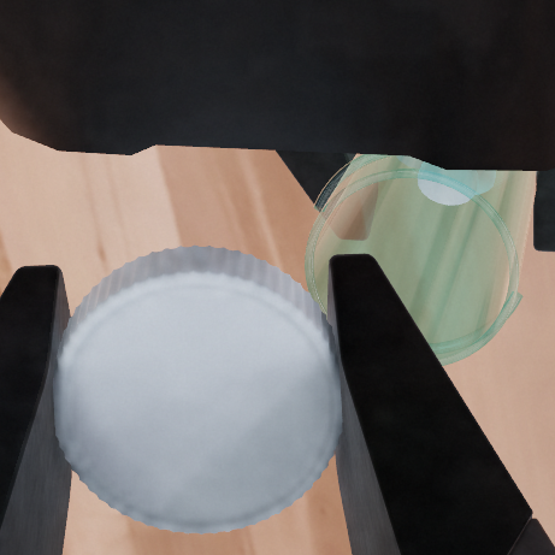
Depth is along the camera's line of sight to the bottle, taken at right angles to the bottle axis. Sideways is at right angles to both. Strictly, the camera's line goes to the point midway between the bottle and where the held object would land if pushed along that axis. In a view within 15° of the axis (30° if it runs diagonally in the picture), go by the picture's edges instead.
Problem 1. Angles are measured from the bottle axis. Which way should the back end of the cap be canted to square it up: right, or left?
It should be canted left.
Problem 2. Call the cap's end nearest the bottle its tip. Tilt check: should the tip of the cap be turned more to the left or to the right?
right
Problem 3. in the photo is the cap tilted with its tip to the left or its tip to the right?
left
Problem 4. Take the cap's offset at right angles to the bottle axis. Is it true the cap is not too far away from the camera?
No
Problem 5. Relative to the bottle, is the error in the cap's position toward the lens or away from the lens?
Away from the lens
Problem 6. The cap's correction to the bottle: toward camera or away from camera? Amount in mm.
Toward camera, 7.0 mm.
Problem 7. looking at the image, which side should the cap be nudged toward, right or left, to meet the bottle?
right
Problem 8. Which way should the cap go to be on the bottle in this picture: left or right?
right
